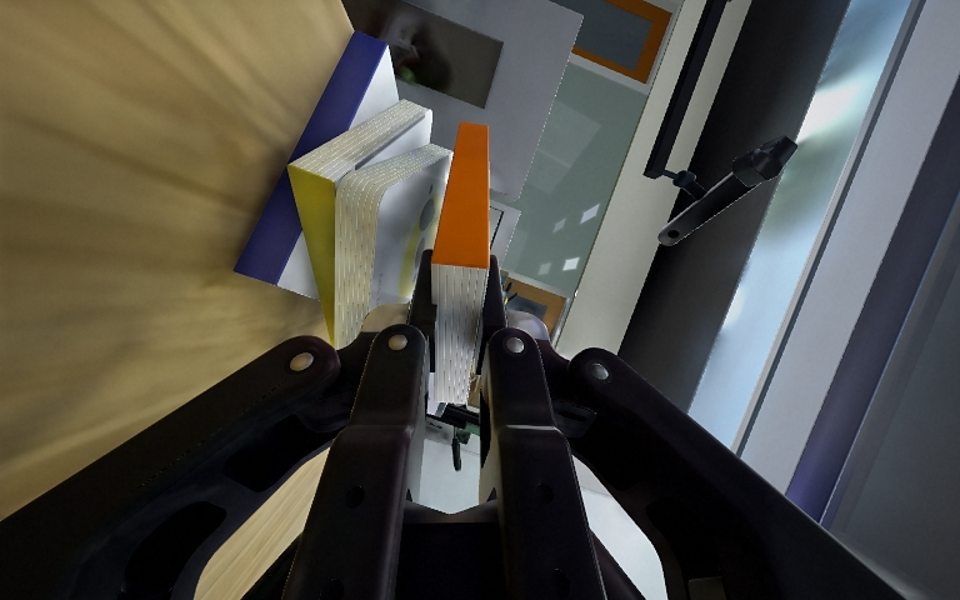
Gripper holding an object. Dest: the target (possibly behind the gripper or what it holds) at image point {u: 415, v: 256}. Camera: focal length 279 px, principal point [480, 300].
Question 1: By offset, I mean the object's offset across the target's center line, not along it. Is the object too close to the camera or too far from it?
Too close

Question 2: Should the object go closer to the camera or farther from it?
Farther

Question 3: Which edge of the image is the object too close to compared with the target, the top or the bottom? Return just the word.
top

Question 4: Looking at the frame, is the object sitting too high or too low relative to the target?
Too high

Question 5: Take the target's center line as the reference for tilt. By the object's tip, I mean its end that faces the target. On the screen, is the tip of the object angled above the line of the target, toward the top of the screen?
No
